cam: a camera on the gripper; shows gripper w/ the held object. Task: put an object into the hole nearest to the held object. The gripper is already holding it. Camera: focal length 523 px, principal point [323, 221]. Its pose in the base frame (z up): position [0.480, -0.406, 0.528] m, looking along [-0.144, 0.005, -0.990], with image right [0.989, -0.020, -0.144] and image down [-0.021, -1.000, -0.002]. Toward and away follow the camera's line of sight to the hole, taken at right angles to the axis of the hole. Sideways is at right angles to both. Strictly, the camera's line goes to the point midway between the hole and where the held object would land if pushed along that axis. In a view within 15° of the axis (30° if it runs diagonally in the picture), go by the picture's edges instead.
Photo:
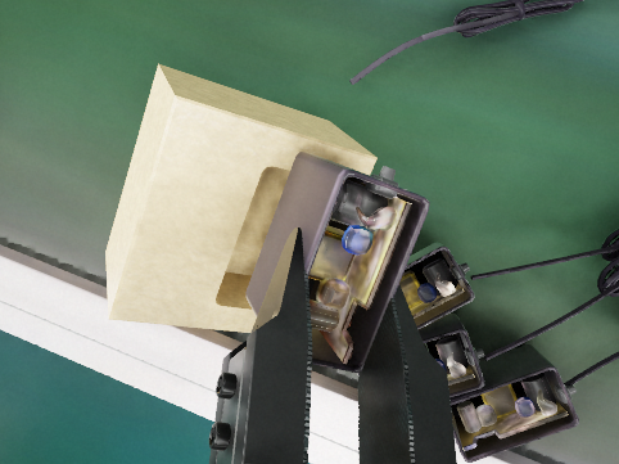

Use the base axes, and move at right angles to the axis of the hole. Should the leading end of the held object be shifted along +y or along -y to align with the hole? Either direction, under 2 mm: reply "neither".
-y
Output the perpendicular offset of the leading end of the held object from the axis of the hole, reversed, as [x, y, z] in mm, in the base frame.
[-7.1, -7.1, 0.1]
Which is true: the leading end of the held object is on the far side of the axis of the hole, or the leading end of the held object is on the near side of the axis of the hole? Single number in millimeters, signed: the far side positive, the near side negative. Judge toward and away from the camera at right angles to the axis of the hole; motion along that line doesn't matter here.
-2.7
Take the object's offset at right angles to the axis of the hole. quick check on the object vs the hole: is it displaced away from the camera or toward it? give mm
toward the camera, 2.7 mm
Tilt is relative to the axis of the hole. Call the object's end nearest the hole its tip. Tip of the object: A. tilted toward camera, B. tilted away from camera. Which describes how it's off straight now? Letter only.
B
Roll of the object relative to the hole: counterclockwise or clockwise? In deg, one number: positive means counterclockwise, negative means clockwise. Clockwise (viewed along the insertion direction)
-3
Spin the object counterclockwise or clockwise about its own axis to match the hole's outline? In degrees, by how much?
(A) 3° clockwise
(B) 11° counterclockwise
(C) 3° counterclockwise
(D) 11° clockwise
C
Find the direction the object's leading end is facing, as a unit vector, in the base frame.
[-0.45, 0.25, -0.86]
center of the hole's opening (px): [277, 245]
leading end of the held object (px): [306, 235]
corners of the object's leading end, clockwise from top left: [297, 148], [369, 175], [315, 315], [242, 297]
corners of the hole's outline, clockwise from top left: [265, 164], [343, 185], [288, 313], [213, 304]
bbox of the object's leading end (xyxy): [242, 148, 369, 315]
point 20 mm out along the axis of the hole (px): [297, 277]
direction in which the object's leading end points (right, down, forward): [-0.33, -0.23, 0.92]
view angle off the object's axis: 23°
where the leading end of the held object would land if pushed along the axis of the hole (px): [298, 223]
